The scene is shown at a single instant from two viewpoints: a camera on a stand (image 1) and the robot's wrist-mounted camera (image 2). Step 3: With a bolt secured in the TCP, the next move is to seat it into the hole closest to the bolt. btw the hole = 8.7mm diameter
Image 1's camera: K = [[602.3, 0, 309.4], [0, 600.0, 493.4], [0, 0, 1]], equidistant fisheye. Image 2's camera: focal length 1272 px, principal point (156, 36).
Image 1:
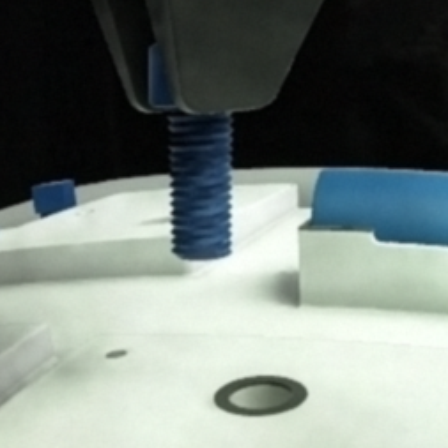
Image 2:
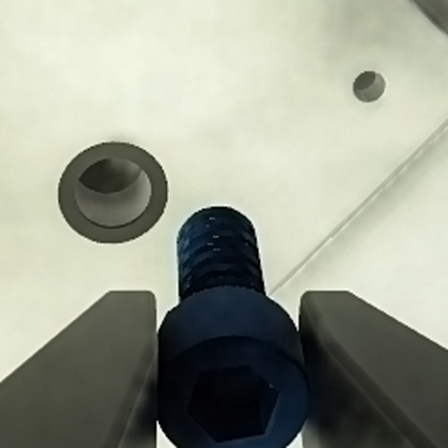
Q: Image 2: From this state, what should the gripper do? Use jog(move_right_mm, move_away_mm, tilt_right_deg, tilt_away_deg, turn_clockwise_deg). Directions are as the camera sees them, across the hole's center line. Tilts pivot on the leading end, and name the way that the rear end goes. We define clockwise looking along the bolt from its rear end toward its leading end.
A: jog(-9.7, 0.9, 6, 0, 0)
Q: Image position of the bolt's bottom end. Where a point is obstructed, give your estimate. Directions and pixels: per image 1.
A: (201, 252)
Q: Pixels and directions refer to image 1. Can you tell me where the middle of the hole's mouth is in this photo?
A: (260, 394)
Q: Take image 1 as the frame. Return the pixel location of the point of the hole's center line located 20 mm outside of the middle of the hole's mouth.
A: (252, 249)
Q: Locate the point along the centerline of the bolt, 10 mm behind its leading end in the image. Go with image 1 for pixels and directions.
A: (200, 181)
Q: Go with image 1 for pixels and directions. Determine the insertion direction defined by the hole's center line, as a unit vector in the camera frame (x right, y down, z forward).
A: [0.02, 0.82, 0.57]
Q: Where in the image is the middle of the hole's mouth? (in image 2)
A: (113, 193)
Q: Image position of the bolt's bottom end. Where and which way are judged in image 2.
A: (216, 239)
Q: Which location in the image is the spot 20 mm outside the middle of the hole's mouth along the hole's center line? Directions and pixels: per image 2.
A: (125, 275)
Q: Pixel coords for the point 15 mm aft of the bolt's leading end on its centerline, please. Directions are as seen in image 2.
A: (224, 316)
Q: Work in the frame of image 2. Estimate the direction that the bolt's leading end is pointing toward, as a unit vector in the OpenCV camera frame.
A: [0.00, -0.31, 0.95]
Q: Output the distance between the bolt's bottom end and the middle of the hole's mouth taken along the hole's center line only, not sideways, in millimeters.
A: 19
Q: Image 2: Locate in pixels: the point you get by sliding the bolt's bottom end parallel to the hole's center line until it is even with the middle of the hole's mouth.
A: (193, 167)
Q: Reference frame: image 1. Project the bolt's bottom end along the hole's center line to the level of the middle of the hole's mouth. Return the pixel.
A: (212, 377)
